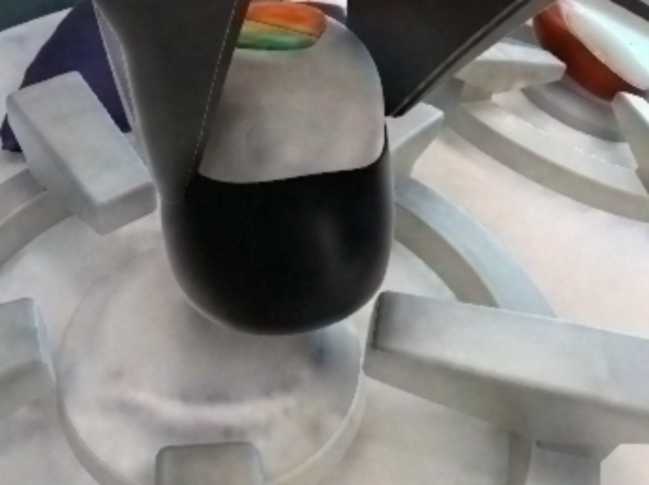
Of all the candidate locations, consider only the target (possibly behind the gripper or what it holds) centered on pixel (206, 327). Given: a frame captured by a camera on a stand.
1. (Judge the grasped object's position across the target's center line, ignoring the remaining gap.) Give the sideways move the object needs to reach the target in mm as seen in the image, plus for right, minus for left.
-9.4 mm
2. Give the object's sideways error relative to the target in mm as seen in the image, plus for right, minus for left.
+9.4 mm
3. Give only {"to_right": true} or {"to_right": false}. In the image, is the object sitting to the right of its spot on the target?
{"to_right": true}
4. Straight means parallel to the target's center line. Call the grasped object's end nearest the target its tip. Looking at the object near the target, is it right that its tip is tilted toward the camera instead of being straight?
Yes
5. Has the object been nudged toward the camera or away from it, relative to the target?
Away from it
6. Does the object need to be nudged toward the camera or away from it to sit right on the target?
Toward it
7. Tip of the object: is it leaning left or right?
Right.
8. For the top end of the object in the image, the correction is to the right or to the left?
right
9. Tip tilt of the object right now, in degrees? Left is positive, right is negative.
-4°
